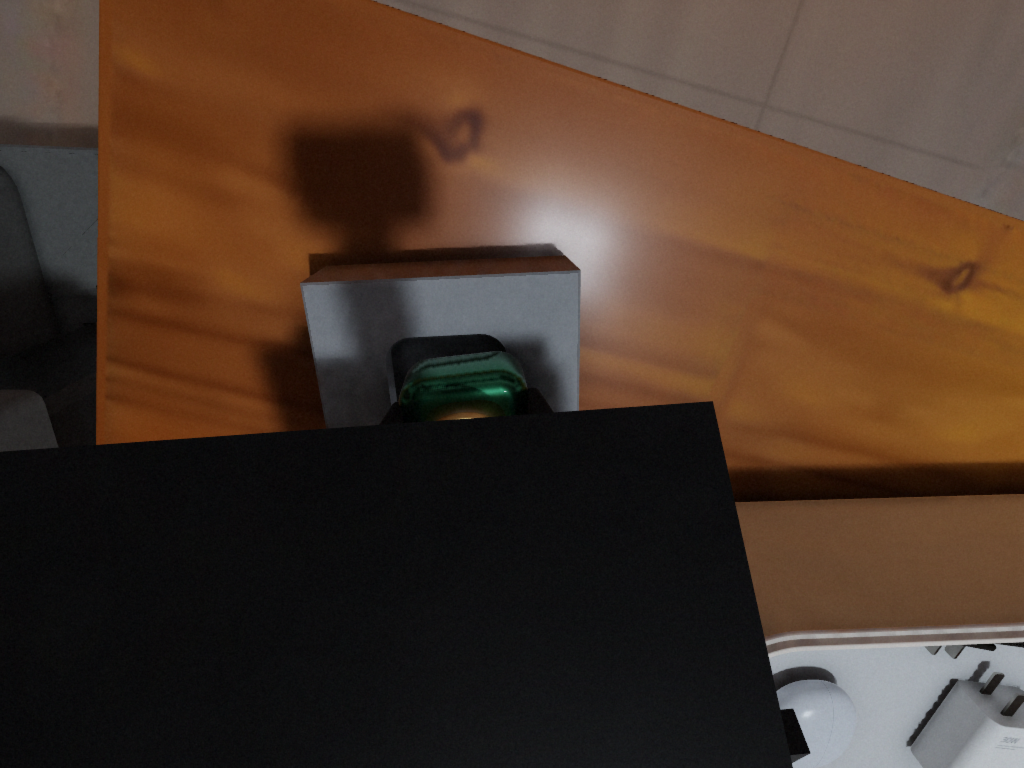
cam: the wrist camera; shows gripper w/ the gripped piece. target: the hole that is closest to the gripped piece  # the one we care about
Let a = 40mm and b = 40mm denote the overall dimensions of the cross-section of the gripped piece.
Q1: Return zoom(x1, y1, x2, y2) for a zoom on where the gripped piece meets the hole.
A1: zoom(350, 290, 650, 590)
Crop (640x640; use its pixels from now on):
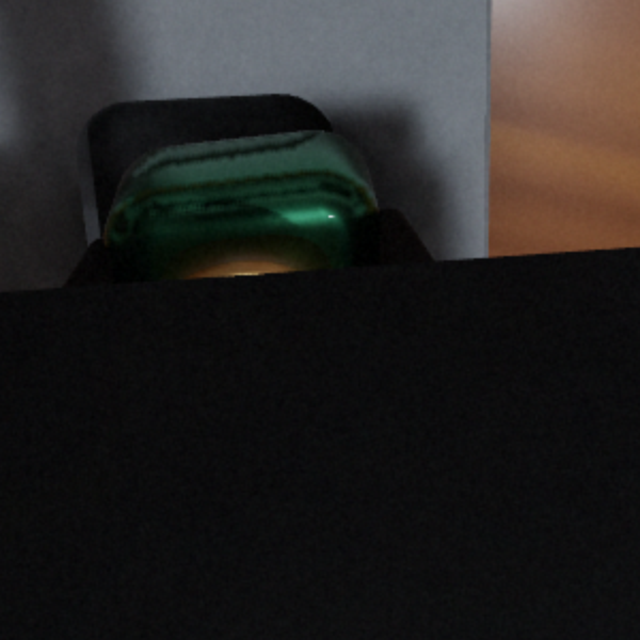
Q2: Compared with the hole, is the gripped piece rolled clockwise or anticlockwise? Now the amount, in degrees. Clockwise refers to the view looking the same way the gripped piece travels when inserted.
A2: Anticlockwise, 4 deg
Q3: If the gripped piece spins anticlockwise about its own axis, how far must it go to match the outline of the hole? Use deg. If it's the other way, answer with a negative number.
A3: -4
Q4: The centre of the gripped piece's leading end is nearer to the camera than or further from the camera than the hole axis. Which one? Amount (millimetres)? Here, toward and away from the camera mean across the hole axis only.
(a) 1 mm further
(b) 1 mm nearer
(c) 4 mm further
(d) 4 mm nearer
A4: c
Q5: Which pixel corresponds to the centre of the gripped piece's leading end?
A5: [253, 248]
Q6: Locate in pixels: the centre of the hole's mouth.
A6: [212, 219]
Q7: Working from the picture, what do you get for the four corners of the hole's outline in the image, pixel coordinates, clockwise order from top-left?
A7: [69, 104], [334, 90], [343, 323], [99, 338]
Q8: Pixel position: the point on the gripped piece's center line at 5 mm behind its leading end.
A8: [253, 261]
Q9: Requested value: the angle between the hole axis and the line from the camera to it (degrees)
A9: 23 deg
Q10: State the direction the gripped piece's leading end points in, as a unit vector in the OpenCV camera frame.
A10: [-0.07, -0.37, 0.93]
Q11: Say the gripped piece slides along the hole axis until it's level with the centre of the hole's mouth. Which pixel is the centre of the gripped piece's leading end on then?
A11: [253, 243]
